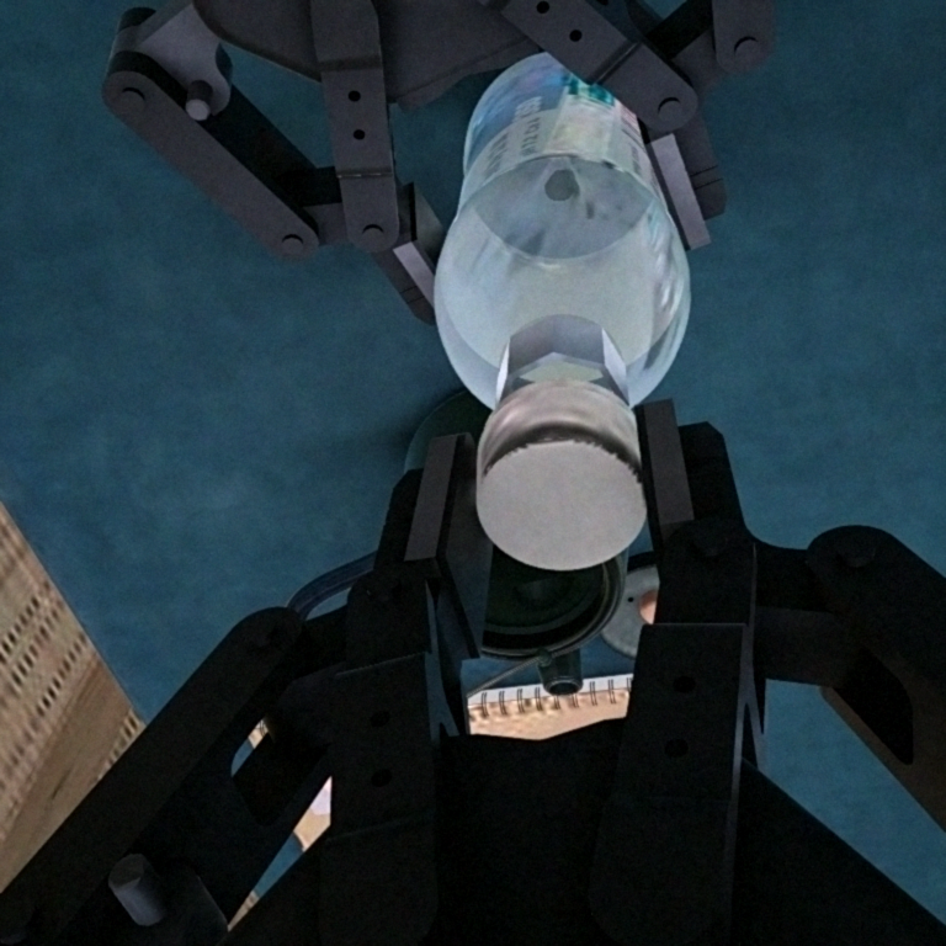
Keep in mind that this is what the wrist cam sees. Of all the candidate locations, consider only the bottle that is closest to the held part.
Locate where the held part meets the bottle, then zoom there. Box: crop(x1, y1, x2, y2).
crop(450, 310, 720, 580)
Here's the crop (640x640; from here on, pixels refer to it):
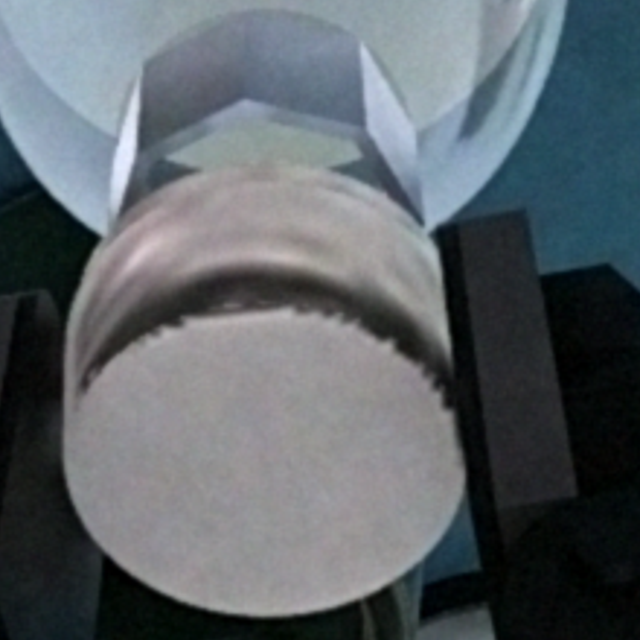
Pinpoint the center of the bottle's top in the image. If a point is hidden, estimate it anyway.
(263, 240)
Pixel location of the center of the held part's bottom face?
(264, 321)
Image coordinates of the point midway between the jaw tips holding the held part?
(262, 403)
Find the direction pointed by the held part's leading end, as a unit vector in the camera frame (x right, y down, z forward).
[0.06, -0.59, 0.80]
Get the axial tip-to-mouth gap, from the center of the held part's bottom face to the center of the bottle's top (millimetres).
5.8
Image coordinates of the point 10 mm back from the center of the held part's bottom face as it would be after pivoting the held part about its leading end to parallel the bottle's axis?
(264, 395)
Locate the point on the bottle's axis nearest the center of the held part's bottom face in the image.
(263, 280)
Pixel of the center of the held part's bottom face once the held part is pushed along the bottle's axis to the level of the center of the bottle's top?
(264, 281)
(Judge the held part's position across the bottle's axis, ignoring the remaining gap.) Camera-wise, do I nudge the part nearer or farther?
nearer
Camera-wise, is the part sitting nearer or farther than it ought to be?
farther
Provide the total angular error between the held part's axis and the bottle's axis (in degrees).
1
